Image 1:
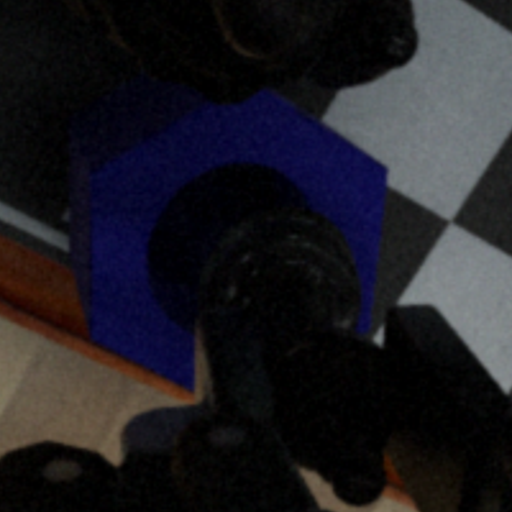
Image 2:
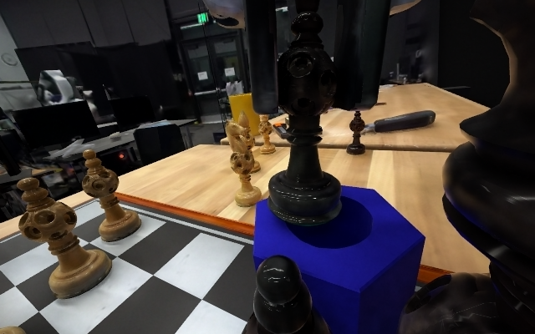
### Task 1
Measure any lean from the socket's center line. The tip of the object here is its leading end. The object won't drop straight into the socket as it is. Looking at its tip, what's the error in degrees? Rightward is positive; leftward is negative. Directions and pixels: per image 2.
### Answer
-5°
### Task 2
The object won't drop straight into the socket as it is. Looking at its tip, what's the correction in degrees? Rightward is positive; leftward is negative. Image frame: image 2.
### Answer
+5°
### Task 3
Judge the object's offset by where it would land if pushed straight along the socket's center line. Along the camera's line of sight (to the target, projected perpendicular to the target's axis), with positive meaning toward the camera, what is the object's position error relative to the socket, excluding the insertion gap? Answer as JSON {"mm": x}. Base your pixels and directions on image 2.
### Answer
{"mm": -3.5}
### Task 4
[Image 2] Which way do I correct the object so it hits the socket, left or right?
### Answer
right
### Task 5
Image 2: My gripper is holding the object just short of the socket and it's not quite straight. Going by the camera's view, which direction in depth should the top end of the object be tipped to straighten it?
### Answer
Toward the camera
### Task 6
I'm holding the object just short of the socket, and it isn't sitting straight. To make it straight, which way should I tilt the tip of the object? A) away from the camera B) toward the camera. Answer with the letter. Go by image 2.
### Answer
A
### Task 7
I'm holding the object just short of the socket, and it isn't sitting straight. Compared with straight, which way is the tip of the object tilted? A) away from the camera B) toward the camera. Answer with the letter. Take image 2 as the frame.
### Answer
B
